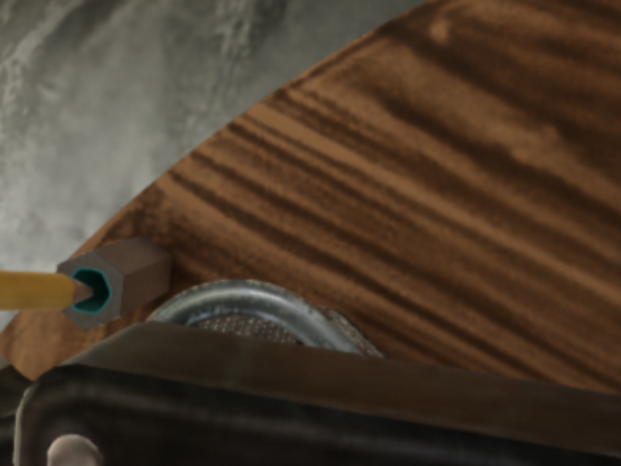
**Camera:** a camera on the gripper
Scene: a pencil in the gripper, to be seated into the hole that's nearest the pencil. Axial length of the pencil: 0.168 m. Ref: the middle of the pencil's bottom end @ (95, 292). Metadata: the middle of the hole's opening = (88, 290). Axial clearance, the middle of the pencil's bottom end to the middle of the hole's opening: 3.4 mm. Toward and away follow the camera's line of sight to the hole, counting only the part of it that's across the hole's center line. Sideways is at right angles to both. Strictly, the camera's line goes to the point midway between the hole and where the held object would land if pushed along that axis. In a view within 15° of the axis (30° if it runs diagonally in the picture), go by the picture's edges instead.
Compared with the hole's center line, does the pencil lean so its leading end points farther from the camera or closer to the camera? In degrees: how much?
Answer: closer, 4 degrees
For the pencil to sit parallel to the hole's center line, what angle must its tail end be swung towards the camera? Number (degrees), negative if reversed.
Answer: 4
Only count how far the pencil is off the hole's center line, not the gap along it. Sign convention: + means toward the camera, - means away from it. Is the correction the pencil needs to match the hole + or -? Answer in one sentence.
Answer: The correction is -.
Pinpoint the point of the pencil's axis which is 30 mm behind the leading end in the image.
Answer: (28, 290)
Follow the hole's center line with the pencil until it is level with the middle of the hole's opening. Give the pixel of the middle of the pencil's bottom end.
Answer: (99, 290)
